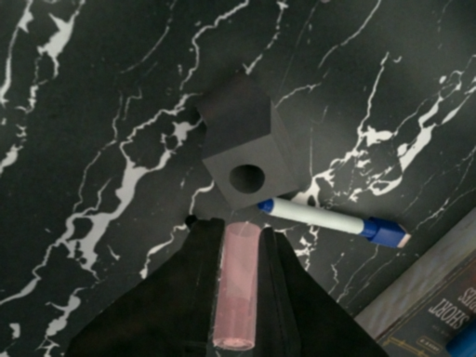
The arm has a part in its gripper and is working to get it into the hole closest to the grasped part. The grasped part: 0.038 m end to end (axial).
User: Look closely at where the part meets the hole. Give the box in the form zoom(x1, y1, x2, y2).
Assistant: zoom(140, 107, 390, 357)
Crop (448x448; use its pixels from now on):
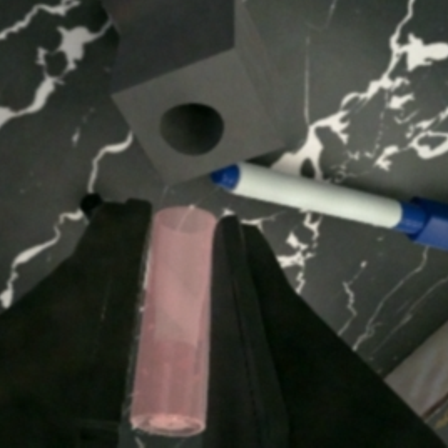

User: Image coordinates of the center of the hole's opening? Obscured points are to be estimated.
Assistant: [191, 129]

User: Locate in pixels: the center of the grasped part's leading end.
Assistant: [186, 220]

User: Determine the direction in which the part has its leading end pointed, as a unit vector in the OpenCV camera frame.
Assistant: [0.08, -0.84, 0.54]

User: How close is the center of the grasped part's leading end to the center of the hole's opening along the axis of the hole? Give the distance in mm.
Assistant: 26 mm

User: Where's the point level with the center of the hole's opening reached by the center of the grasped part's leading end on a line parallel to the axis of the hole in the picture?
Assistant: [191, 139]

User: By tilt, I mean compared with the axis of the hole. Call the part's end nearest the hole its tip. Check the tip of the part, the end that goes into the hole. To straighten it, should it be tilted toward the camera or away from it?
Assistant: Away from it

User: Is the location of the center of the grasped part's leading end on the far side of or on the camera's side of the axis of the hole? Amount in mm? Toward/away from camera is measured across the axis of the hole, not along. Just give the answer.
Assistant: Far side, 3 mm

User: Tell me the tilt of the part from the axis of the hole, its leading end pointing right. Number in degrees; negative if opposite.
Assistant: +1
